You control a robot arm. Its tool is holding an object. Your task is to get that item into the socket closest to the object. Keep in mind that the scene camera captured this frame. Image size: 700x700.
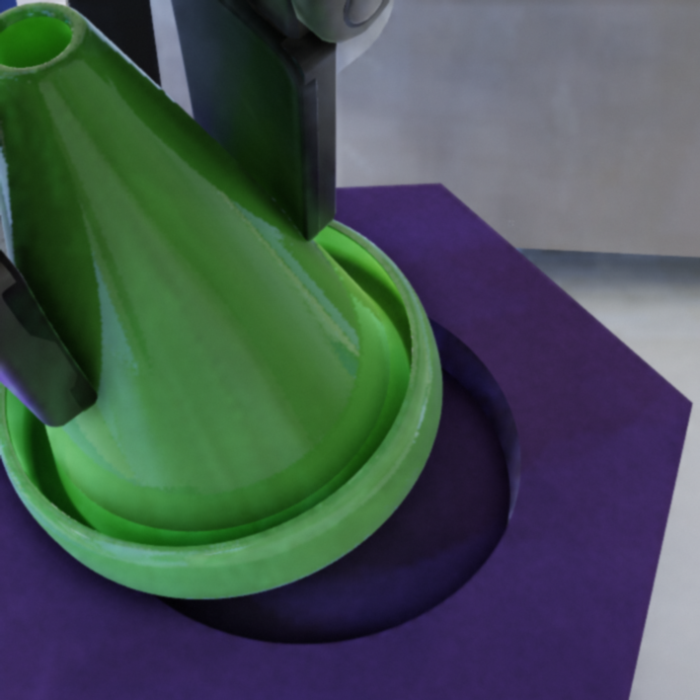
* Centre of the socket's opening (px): (313, 444)
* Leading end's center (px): (236, 404)
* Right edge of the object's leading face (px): (442, 372)
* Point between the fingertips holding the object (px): (162, 285)
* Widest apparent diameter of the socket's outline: 435 px
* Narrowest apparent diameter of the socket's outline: 358 px
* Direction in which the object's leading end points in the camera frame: [0.02, 0.43, 0.90]
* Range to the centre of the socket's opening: 17.1 cm
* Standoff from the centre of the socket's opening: 0.0095 m
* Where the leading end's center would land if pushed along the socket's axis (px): (240, 436)
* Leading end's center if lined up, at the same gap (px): (312, 413)
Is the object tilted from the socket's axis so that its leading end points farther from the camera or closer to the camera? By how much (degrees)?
3.0° farther
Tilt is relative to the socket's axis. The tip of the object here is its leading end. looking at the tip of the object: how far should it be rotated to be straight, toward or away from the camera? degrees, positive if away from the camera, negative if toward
-3.0°
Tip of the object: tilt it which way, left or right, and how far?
11.6° to the left
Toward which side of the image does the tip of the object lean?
Right
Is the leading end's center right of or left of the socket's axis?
Left
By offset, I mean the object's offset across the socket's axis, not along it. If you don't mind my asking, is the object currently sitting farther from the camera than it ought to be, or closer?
farther
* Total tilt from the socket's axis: 11.9°
